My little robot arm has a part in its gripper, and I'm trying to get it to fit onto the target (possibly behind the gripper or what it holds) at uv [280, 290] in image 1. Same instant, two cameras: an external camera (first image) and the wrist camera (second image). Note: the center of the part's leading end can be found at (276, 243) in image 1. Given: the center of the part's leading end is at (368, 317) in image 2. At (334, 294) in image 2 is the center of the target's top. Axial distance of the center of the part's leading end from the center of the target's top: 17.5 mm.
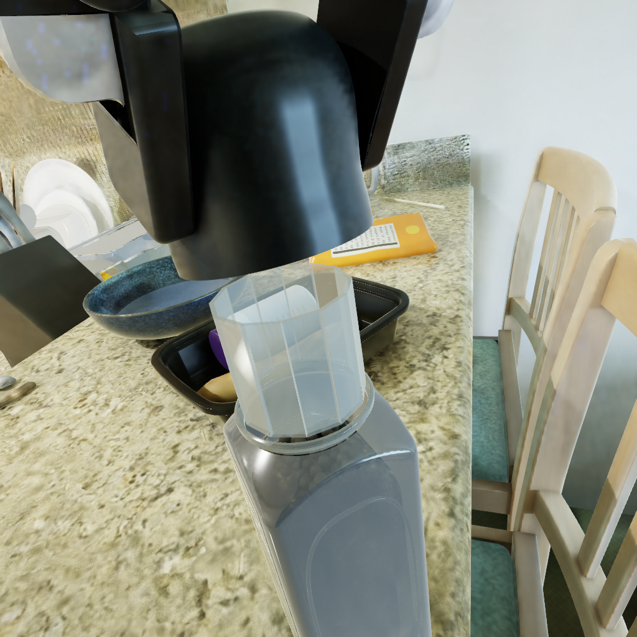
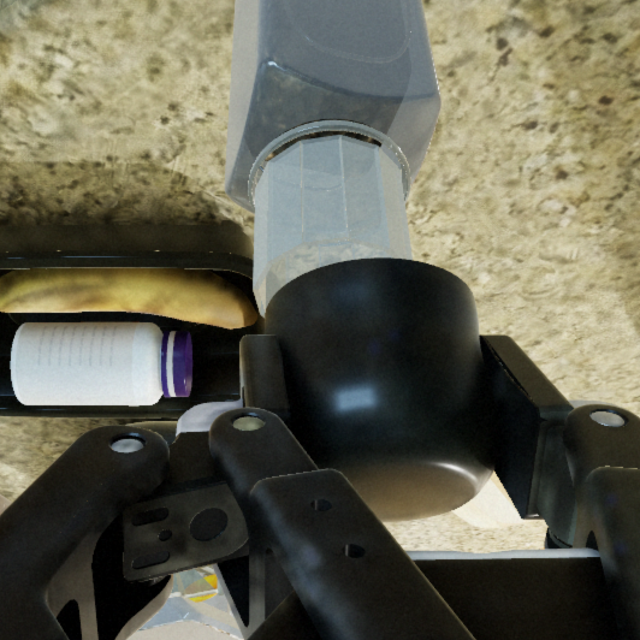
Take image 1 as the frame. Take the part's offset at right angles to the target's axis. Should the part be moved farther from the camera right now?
Yes

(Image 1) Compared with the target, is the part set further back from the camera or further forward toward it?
Further forward

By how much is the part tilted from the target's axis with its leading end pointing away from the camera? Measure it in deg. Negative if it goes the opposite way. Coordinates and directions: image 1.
-6.1
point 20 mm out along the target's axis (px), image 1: (264, 220)
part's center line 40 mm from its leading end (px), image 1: (220, 51)
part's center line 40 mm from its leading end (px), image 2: (380, 490)
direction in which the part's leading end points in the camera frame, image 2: [0.02, -0.87, 0.49]
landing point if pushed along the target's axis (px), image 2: (363, 259)
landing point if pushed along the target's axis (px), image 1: (290, 309)
